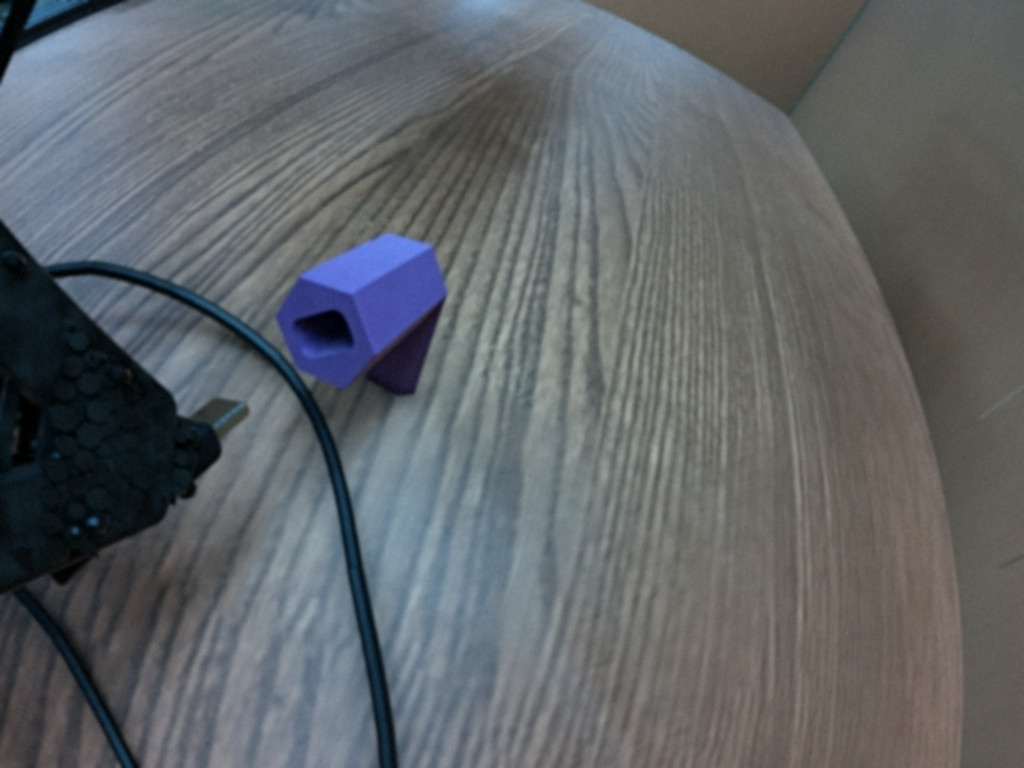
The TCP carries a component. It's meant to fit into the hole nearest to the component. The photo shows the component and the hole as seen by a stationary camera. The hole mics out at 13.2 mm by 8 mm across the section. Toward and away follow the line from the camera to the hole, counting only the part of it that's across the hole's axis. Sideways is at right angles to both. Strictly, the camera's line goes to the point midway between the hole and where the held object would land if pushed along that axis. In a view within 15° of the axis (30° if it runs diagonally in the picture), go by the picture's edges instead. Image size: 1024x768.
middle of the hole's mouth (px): [322, 334]
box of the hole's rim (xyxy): [292, 309, 353, 358]
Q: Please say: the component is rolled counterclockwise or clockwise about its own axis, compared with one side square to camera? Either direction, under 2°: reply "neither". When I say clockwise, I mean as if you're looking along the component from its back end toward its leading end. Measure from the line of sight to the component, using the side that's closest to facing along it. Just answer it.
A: clockwise
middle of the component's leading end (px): [234, 403]
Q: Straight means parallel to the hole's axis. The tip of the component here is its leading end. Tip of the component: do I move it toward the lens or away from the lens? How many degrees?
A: Away from the lens, 4°
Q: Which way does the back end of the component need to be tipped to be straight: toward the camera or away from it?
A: The back end needs to be tipped toward the camera.
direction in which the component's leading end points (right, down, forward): [0.33, -0.49, 0.80]
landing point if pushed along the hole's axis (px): [323, 337]
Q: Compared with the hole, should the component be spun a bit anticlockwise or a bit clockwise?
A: anticlockwise
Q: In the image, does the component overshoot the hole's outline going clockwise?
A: Yes.
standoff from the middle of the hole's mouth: 23.8 mm
